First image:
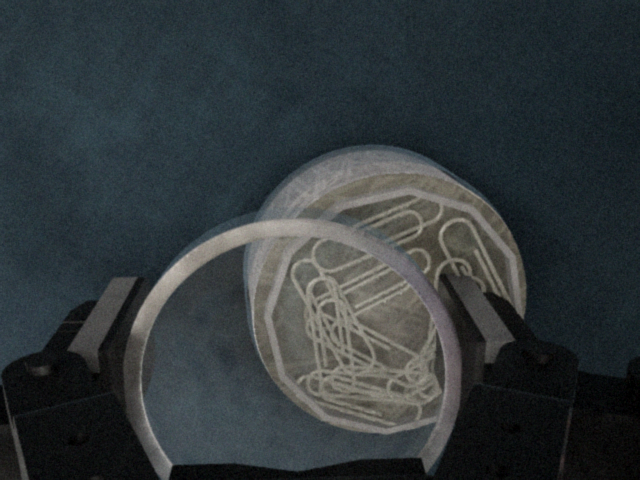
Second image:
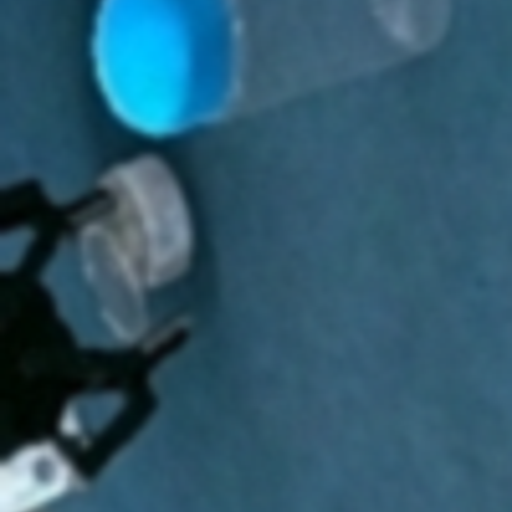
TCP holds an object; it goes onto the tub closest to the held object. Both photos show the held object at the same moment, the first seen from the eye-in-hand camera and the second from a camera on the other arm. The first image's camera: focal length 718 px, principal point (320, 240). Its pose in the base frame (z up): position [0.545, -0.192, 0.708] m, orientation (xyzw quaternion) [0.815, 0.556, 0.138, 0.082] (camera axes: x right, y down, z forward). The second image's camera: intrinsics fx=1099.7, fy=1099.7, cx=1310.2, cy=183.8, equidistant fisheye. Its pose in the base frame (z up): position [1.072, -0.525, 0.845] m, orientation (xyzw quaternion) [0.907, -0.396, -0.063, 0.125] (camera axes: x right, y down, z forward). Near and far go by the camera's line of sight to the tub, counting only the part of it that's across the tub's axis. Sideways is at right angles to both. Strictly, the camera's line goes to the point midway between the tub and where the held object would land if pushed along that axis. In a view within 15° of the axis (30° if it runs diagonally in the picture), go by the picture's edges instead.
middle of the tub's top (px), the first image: (397, 317)
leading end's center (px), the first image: (294, 360)
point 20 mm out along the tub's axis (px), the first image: (423, 360)
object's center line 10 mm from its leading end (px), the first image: (294, 381)
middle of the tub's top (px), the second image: (118, 234)
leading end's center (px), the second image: (129, 274)
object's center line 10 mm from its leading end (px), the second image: (115, 283)
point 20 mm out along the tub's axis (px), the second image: (88, 247)
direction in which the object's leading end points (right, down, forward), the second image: [0.03, -0.38, 0.92]
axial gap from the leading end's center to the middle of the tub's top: 6.2 mm
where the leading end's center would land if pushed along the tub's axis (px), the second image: (138, 270)
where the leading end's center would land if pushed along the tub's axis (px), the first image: (291, 346)
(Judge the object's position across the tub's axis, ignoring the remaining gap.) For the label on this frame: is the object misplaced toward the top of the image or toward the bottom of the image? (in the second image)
Bottom
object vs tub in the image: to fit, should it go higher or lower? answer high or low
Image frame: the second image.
high
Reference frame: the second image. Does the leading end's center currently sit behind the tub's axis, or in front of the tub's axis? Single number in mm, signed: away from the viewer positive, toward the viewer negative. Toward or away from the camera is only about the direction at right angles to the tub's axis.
-11.0
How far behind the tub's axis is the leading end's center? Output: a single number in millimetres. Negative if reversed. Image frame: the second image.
-11.0
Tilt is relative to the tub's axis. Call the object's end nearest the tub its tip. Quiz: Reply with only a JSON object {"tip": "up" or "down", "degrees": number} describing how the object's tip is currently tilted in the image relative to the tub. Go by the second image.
{"tip": "up", "degrees": 6}
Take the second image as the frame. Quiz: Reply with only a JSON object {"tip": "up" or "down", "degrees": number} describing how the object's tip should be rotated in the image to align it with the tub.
{"tip": "down", "degrees": 6}
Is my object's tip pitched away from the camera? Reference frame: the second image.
No.
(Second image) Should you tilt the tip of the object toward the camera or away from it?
away
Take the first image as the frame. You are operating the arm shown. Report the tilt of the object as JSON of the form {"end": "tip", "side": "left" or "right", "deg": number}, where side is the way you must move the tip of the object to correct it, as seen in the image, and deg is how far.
{"end": "tip", "side": "left", "deg": 3}
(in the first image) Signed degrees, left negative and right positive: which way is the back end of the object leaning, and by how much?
-3°
